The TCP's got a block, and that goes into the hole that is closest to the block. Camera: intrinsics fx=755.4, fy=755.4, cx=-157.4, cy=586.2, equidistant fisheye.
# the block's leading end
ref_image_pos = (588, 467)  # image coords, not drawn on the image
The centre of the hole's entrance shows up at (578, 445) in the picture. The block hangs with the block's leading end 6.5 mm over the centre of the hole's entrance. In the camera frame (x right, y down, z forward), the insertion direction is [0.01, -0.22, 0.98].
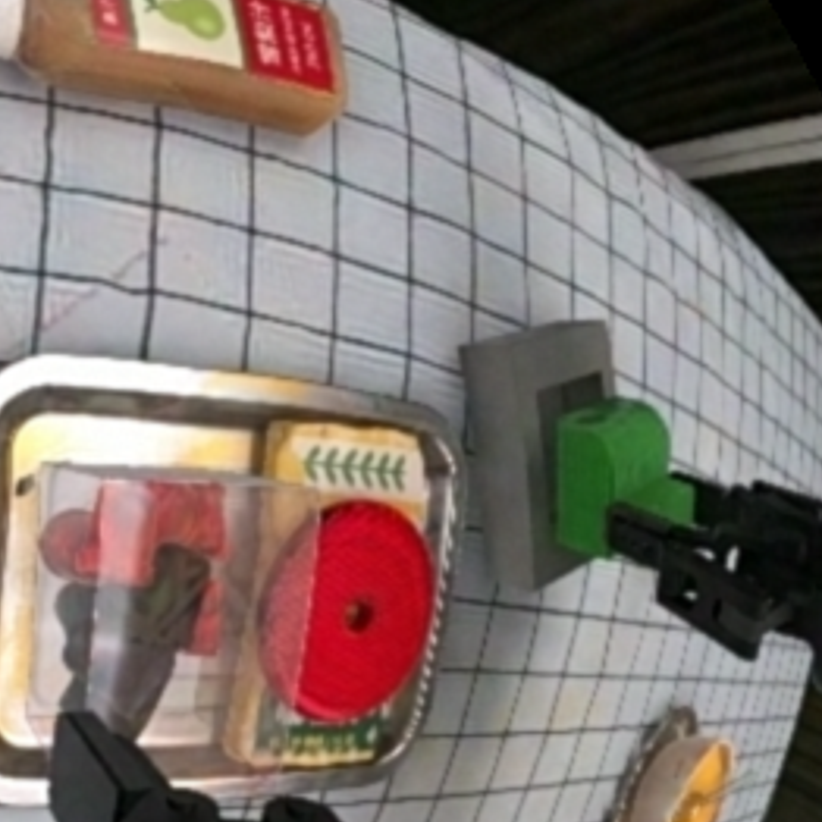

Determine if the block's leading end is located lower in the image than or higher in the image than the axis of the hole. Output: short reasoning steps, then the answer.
Leading end at (588, 467), hole at (578, 445)
Gap along the axis ≈ 6.5 mm
Pushed straight in, it lands at (579, 465)
Its miss has a component of 20.2 px toward the bottom of the picture
Scale that way ≈ 1.98 px/mm
Offset = 20.2 / 1.98 = 10.2 mm
=> Lower

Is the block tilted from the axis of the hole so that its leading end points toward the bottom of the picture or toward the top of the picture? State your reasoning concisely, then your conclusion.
Leading end at (588, 467)
50 mm back along its center line: (663, 492)
If it were straight, that would be at (662, 479)
The difference has a component of 12.6 px toward the bottom of the picture
At about 2.19 px/mm, that's 12.6 / 2.19 = 5.8 mm
Its back end leans asin(5.8 / 50) = 7° that way, so its leading end points toward the top of the picture
=> Up

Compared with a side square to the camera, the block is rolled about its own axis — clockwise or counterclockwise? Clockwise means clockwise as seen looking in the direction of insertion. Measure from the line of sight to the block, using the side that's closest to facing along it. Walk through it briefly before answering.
Across its leading end, its midline runs from (586, 526) to (587, 405)
Square to the camera, that would run from (575, 528) to (597, 405)
So it's rolled about 21° counterclockwise
=> Counterclockwise
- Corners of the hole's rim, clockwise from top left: (534, 391), (601, 369), (613, 493), (548, 525)
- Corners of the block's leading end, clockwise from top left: (555, 417), (615, 394), (614, 510), (554, 543)
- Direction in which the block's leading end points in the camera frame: [-0.05, -0.33, 0.94]
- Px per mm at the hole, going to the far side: 1.0
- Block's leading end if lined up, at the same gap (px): (587, 446)
